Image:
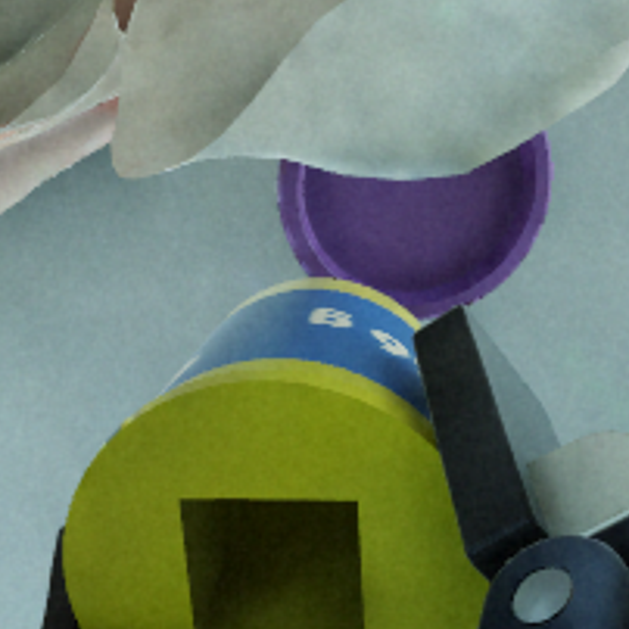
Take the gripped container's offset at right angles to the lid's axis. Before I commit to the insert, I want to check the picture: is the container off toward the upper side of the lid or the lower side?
It's off toward the lower side in the picture.
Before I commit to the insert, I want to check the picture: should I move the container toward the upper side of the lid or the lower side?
Move it toward the upper side in the picture.
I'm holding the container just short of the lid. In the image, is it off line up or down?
down
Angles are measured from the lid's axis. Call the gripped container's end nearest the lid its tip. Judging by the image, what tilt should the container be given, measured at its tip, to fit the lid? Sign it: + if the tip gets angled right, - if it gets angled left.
-12°
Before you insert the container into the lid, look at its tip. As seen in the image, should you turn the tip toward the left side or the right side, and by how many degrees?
The left side, 12 degrees
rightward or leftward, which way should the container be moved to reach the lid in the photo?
rightward
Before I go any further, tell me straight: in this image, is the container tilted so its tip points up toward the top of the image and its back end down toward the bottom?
Yes
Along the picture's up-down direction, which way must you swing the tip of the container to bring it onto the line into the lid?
Downward
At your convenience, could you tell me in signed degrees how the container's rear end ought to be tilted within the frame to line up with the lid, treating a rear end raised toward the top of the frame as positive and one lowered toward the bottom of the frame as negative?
+5°
